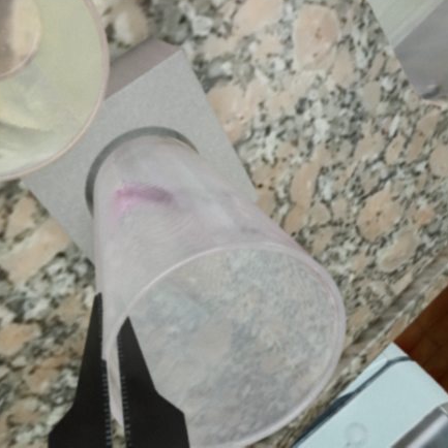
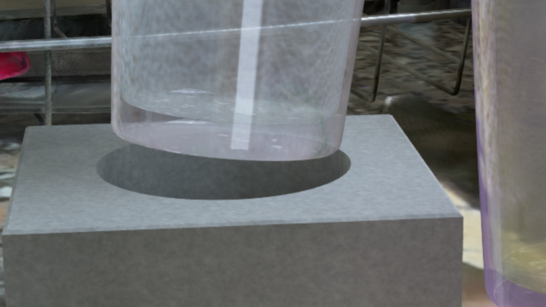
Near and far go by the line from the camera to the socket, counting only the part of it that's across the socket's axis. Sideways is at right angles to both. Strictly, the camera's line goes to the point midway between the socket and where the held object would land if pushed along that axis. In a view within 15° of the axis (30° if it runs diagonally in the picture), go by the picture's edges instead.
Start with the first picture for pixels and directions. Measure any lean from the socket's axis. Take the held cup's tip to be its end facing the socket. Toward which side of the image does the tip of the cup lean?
Right
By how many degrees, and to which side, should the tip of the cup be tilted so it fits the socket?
5° to the left
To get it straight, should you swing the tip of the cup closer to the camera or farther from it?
closer
